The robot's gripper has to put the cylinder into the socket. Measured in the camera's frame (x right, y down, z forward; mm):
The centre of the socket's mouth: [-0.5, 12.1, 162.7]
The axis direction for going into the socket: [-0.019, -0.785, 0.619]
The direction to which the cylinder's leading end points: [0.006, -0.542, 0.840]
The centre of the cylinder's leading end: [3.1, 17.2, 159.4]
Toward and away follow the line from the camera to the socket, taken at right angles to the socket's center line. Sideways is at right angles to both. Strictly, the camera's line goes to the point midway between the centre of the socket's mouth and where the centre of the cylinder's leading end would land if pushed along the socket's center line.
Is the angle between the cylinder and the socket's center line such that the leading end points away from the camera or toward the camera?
Away

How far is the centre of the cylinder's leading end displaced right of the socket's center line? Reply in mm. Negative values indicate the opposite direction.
3.5

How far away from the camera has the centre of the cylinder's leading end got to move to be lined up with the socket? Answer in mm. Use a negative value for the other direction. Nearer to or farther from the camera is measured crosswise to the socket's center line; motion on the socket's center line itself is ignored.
-0.6

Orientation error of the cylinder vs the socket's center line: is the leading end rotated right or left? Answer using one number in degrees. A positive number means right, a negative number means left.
1
